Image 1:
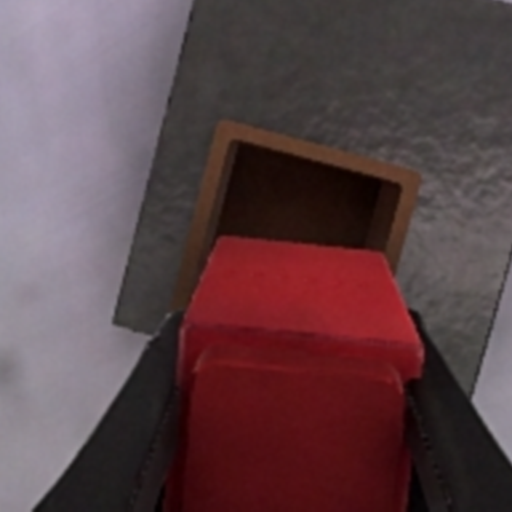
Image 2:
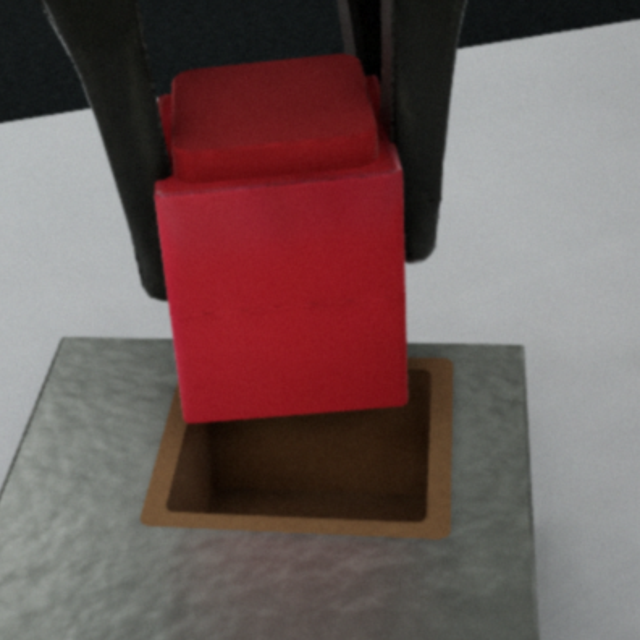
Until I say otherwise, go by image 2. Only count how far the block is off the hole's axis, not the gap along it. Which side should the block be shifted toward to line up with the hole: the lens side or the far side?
the lens side
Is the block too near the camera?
No
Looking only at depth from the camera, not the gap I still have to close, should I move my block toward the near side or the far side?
Toward the near side.
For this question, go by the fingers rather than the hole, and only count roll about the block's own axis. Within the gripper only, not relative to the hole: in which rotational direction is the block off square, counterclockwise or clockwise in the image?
Clockwise
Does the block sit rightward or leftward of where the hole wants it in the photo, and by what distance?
Leftward, 1.7 mm
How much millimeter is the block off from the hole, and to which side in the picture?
1.7 mm to the left
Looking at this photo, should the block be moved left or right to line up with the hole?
It should be moved right.
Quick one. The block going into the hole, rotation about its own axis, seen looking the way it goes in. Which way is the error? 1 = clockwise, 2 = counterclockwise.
2
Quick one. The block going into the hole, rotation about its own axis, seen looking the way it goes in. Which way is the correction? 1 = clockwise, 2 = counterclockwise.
1
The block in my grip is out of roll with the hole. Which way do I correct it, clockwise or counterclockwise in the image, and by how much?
Clockwise, by 9°.
